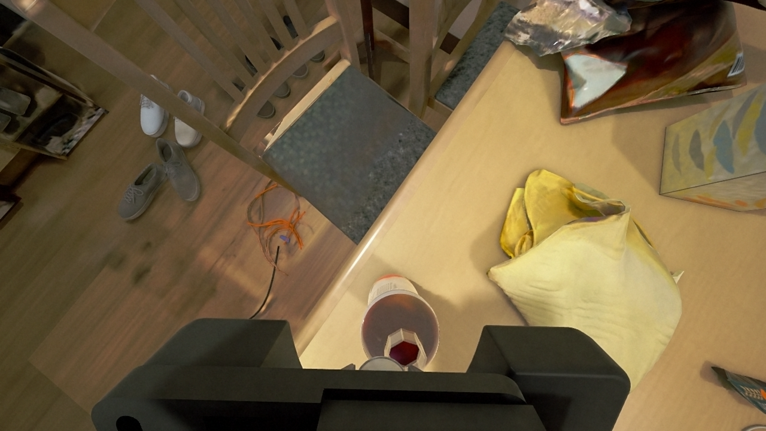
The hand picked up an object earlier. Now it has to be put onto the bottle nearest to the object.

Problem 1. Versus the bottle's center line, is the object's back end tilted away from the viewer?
No
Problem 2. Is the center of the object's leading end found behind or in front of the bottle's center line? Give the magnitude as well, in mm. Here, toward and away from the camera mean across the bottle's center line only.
Behind, 10.5 mm
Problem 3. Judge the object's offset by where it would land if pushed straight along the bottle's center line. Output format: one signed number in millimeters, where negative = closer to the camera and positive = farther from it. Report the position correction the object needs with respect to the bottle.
-10.5
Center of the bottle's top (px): [405, 360]
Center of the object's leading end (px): [381, 386]
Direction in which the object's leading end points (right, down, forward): [0.00, 0.25, 0.97]
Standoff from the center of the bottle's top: 5.7 mm
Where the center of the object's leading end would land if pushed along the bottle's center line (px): [381, 381]
